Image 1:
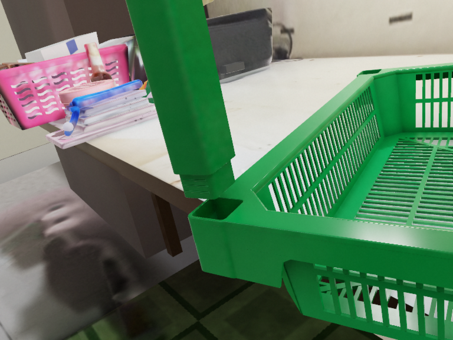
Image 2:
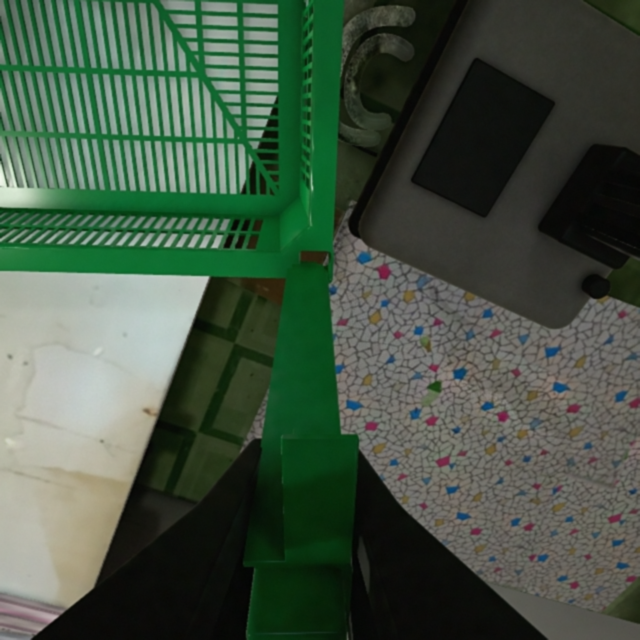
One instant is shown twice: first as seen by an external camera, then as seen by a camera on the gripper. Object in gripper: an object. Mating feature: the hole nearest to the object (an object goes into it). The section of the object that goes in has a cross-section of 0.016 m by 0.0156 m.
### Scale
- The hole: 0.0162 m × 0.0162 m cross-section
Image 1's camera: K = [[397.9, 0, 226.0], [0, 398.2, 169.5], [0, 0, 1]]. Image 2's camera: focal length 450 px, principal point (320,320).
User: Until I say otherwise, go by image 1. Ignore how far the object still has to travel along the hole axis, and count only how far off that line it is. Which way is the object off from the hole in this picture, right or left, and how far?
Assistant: Left, 1.4 mm
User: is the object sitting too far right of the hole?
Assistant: no
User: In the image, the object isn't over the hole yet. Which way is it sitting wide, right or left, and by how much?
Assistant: Left, 1.4 mm
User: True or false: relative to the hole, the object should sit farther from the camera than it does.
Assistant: False
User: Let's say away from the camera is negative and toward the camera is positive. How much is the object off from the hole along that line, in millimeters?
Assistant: -5.4 mm
